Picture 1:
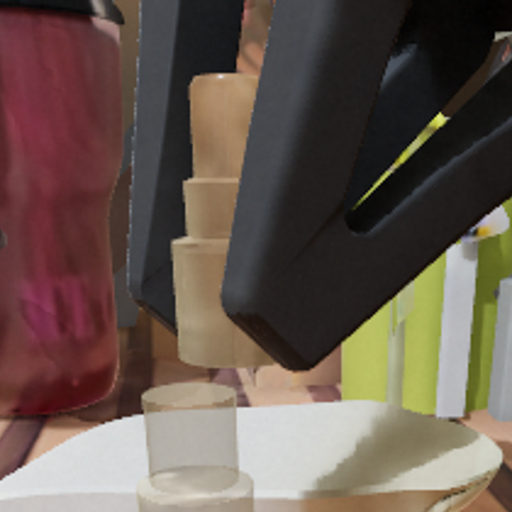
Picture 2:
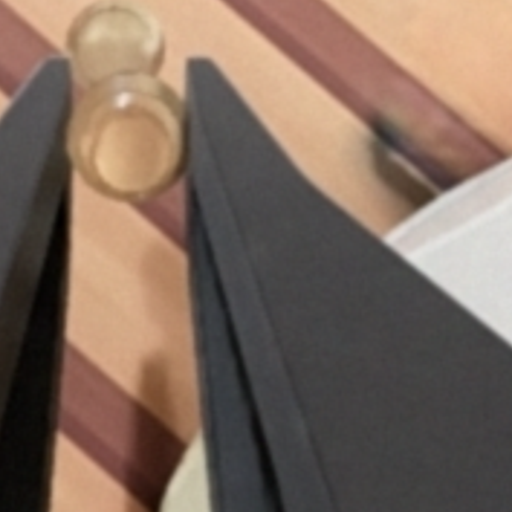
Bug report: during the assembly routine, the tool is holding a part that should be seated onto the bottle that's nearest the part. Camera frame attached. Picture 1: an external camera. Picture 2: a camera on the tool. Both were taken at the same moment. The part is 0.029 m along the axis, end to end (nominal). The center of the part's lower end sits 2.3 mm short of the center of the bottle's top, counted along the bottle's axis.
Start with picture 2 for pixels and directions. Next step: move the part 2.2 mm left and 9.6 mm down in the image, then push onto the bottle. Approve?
No. That move goes the wrong way. Shift the part 2.2 mm left and 9.6 mm up in the image. Then slide it straight on.
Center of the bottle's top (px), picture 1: [189, 393]
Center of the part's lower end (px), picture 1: [237, 356]
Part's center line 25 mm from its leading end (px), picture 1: [228, 120]
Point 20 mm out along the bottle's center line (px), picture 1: [176, 199]
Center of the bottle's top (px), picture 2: [113, 48]
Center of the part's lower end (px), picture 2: [129, 126]
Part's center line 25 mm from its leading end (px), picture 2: [131, 150]
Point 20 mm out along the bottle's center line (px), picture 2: [108, 47]
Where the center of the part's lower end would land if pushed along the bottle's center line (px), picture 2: [130, 125]
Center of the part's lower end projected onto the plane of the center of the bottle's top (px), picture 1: [238, 375]
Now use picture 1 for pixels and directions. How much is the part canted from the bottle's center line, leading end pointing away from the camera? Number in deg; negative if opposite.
-1
